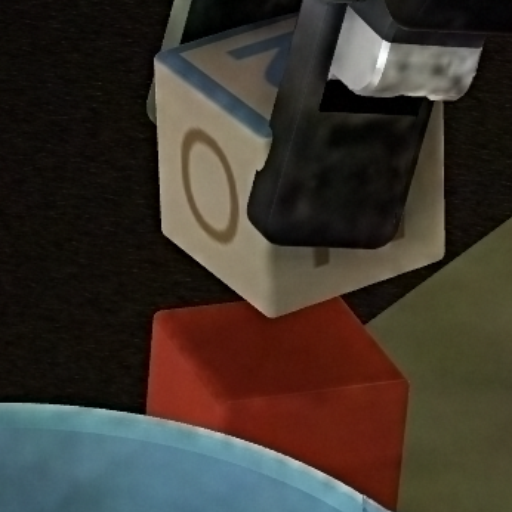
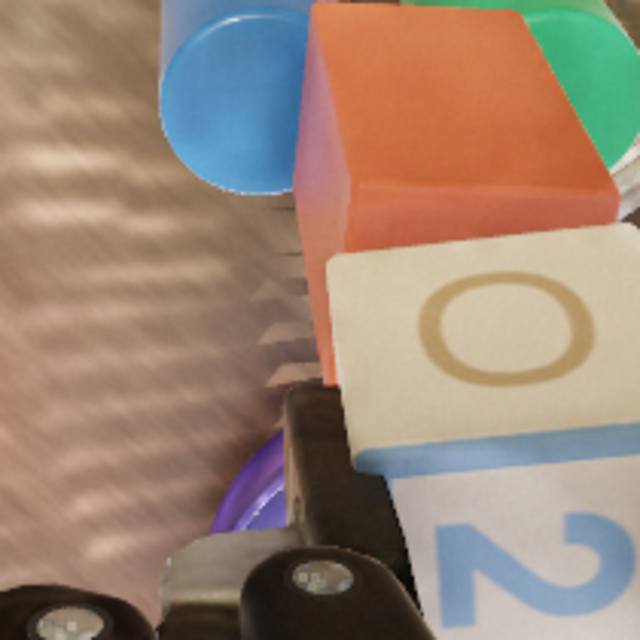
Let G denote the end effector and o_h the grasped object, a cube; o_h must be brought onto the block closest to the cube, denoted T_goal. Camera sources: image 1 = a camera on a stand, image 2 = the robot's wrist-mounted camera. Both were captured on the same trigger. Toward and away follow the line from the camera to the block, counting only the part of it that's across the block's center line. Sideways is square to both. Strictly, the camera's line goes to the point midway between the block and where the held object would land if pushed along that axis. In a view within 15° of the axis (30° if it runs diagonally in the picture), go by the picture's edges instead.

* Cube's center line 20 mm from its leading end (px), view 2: (517, 487)
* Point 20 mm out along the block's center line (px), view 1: (292, 223)
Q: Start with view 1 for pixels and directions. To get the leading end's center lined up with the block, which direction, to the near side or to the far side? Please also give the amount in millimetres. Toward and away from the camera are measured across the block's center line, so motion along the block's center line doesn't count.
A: Near side, 2 mm
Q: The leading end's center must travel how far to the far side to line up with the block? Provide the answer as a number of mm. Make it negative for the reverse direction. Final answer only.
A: -2
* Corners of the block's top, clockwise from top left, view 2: (352, 178), (627, 192), (580, 424), (324, 411)
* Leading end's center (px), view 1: (302, 248)
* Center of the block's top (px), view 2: (470, 306)
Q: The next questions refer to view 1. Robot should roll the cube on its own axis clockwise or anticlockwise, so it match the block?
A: clockwise
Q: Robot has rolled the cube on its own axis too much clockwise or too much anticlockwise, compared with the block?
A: anticlockwise
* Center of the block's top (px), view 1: (281, 344)
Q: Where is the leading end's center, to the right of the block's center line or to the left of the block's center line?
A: Right
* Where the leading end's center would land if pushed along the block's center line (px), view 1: (294, 338)
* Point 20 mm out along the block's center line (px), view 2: (502, 403)
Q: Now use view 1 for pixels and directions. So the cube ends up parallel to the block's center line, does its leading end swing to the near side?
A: Yes
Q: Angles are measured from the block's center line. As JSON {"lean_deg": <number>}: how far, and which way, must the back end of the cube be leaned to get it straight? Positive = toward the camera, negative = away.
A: {"lean_deg": -3}
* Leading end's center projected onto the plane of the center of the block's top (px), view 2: (461, 285)
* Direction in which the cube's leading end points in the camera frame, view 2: [0.02, -0.56, 0.83]
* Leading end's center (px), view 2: (484, 355)
